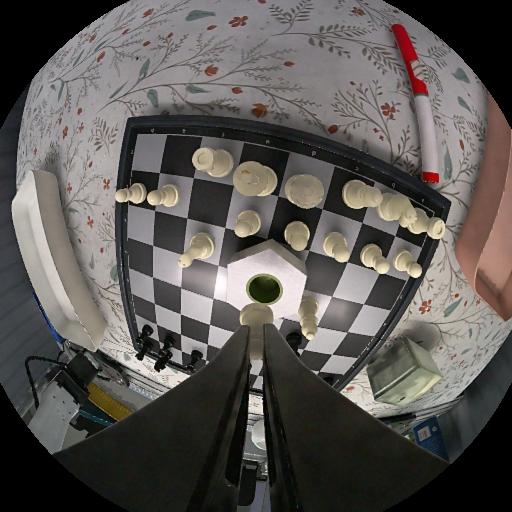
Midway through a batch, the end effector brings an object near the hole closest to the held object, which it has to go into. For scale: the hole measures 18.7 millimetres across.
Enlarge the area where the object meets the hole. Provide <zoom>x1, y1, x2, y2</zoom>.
<zoom>210, 260, 340, 390</zoom>
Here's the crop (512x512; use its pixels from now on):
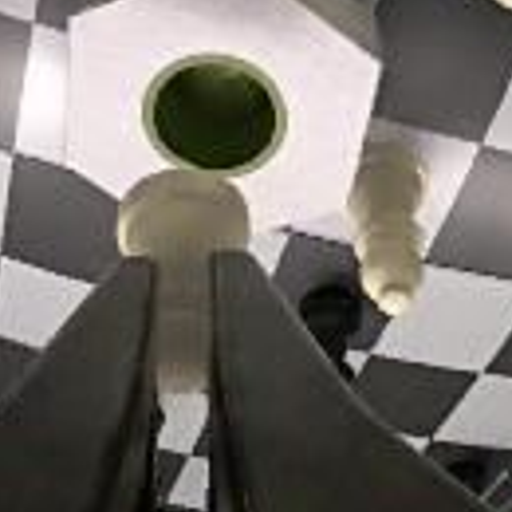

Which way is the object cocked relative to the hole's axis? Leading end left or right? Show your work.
Leading end at (183,215)
20 mm back along its center line: (182,355)
If it were straight, that would be at (153,340)
The difference has a component of 32.0 px right
At about 10.43 px/mm, that's 32.0 / 10.43 = 3.1 mm
Its rear end leans asin(3.1 / 20) = 9° that way, so its leading end points left
Answer: left

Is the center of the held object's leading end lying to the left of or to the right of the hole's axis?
left

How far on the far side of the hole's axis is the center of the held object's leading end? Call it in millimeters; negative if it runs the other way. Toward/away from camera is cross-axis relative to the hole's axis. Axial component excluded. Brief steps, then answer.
Leading end at (183,215), hole at (213,119)
Gap along the axis ≈ 29.0 mm
Pushed straight in, it lands at (212,94)
Its miss has a component of 23.5 px to the near side
Scale that way ≈ 5.76 px/mm
Offset = 23.5 / 5.76 = 4.1 mm
Answer: -4.1

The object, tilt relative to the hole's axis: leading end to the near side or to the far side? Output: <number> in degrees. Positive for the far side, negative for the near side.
-5

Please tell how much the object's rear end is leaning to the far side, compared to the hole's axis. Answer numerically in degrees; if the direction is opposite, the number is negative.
5
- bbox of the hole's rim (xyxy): [152, 63, 276, 170]
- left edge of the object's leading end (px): (118,207)
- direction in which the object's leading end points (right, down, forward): [0.01, -0.46, 0.89]
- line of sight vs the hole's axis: 32°
